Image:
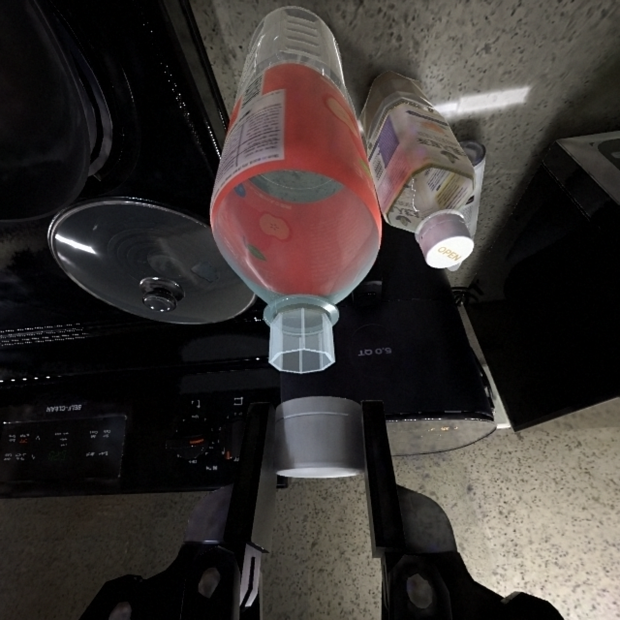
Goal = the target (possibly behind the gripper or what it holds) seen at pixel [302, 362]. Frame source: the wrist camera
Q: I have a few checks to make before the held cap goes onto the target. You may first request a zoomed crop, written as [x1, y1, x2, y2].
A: [190, 320, 390, 520]
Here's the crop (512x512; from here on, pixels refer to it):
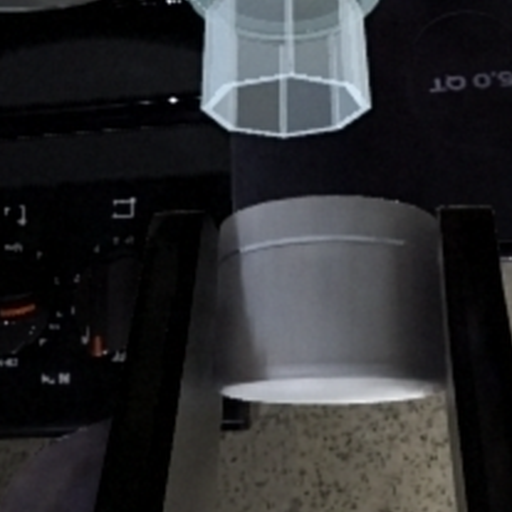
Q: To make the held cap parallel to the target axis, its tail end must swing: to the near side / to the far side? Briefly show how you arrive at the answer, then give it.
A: If it were straight, the held cap would be seen about 78° from end-on
It's seen about 74° from end-on
Its tail end leans 78 - 74 = 4° to the near side, so its leading end points to the far side
=> far side
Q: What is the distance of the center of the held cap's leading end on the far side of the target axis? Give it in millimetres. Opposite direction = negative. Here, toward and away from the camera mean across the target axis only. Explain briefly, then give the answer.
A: Leading end at [329, 229], target at [286, 108]
Gap along the axis ≈ 17.6 mm
Pushed straight on, it lands at [323, 113]
Its miss has a component of 6.0 px to the far side
Scale that way ≈ 2.4 px/mm
Offset = 6.0 / 2.4 = 2.5 mm
=> 2.5
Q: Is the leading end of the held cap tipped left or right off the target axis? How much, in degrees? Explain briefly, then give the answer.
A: Leading end at [329, 229]
20 mm back along its center line: [334, 390]
If it were straight, that would be at [336, 391]
The difference has a component of 2.6 px left
At about 7.86 px/mm, that's 2.6 / 7.86 = 0.3 mm
Its tail end leans asin(0.3 / 20) = 1° that way, so its leading end points right
=> 1° right
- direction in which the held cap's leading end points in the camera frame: [-0.01, -0.81, 0.59]
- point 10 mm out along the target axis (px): [287, 173]
